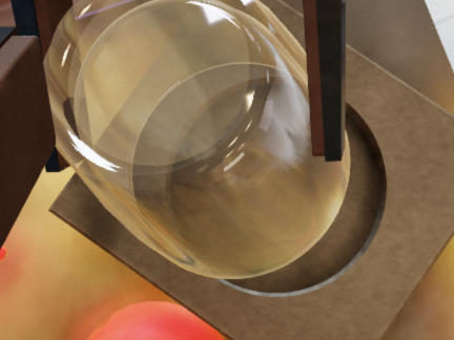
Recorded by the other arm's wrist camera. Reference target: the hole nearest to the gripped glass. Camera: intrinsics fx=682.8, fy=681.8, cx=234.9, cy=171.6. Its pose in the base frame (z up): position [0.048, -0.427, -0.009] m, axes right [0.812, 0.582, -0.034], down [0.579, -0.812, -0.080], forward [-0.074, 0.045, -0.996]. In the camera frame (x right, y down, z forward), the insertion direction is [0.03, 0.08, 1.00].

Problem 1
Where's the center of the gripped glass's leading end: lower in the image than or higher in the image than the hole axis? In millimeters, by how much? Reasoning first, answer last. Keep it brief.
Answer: Lower end at (234, 164), hole at (275, 185)
Gap along the axis ≈ 12.6 mm
Pushed straight in, it lands at (236, 168)
Its miss has a component of 17.4 px toward the top of the picture
Scale that way ≈ 2.92 px/mm
Offset = 17.4 / 2.92 = 6.0 mm
Answer: 6.0 mm higher
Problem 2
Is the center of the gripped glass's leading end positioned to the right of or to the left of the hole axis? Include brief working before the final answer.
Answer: Lower end at (234, 164), hole at (275, 185)
Gap along the axis ≈ 12.6 mm
Pushed straight in, it lands at (236, 168)
Its miss has a component of 39.4 px to the left
Scale that way ≈ 2.93 px/mm
Offset = 39.4 / 2.93 = 13.4 mm
Answer: left
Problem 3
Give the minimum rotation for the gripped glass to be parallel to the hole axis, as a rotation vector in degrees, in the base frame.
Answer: [2, 15, 0]
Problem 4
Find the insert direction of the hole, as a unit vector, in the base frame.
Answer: [0.00, 0.00, -1.00]
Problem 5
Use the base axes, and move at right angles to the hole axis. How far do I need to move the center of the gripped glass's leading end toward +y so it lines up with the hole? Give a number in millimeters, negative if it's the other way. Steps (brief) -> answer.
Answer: Move to the right ≈ 13.4 mm, along [0.81, 0.58, 0.00]
Move toward the bottom of the picture ≈ 6.0 mm, along [0.58, -0.81, 0.00]
y: 13.4 × 0.58 + 6.0 × -0.81 = 2.9 mm
Answer: +2.9
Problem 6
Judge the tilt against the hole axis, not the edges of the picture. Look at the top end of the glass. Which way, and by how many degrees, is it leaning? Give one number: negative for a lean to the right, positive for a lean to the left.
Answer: +11°
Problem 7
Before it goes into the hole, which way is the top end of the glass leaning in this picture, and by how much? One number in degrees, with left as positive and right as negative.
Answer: 11°
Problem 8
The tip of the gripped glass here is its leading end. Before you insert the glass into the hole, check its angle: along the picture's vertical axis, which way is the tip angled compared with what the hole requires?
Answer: Down
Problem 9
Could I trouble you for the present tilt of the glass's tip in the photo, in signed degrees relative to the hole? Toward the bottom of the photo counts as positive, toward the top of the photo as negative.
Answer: +10°
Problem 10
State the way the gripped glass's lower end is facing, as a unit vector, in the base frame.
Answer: [0.25, -0.03, -0.97]
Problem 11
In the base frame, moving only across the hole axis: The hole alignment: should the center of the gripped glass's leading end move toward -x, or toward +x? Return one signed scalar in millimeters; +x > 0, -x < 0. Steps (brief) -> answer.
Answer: Move to the right ≈ 13.4 mm, along [0.81, 0.58, 0.00]
Move toward the bottom of the picture ≈ 6.0 mm, along [0.58, -0.81, 0.00]
x: 13.4 × 0.81 + 6.0 × 0.58 = 14.3 mm
Answer: +14.3
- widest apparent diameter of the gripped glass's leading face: 228 px
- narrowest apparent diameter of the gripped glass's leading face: 214 px
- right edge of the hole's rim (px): (386, 185)
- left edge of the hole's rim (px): (165, 185)
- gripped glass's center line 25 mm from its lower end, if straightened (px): (231, 156)
